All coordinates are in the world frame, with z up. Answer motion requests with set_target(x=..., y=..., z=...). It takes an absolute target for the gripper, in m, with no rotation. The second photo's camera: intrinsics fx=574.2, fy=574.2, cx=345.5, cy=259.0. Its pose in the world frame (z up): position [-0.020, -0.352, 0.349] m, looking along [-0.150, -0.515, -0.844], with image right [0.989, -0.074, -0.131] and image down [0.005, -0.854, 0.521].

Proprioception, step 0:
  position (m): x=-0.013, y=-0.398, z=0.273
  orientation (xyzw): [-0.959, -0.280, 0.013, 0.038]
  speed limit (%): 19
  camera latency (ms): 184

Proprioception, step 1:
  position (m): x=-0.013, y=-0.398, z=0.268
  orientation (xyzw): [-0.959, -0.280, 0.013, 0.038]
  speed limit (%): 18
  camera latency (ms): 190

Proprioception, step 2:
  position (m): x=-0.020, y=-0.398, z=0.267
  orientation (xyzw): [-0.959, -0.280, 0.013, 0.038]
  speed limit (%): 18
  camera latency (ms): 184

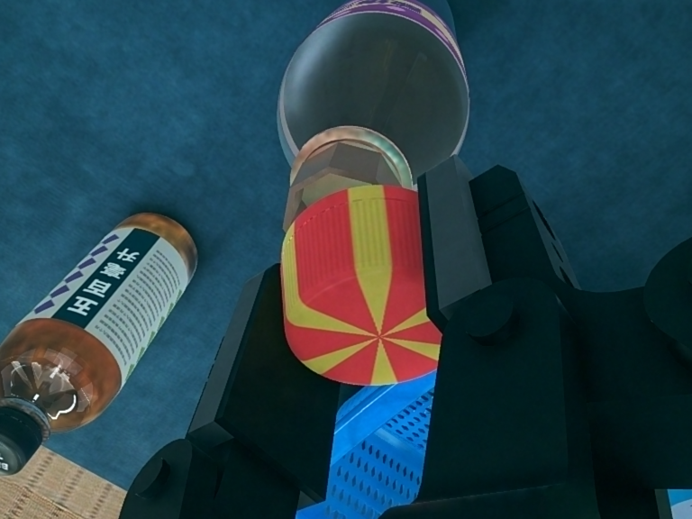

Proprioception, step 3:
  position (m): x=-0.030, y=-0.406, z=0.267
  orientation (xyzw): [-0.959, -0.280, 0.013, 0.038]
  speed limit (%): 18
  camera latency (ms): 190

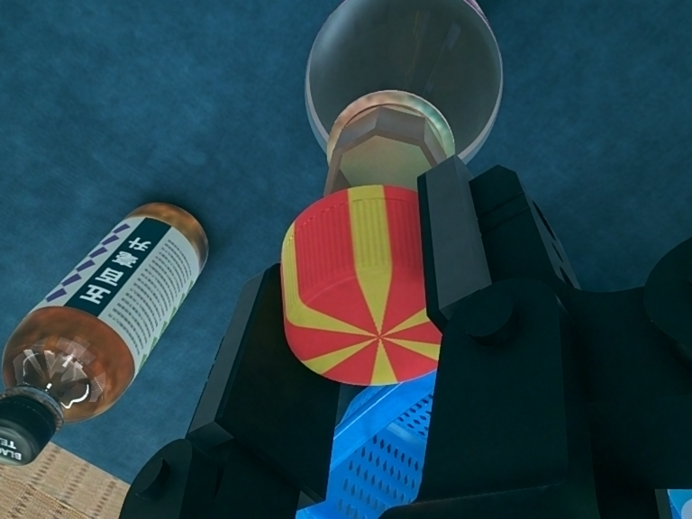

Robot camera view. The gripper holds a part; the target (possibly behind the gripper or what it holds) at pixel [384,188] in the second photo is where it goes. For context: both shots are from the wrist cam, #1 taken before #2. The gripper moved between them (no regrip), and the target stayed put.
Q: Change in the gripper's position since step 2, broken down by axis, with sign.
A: x=-0.010, y=-0.008, z=0.000
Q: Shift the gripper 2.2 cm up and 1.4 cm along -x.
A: set_target(x=-0.044, y=-0.406, z=0.289)
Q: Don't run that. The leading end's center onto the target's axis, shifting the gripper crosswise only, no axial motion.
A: set_target(x=-0.029, y=-0.404, z=0.267)
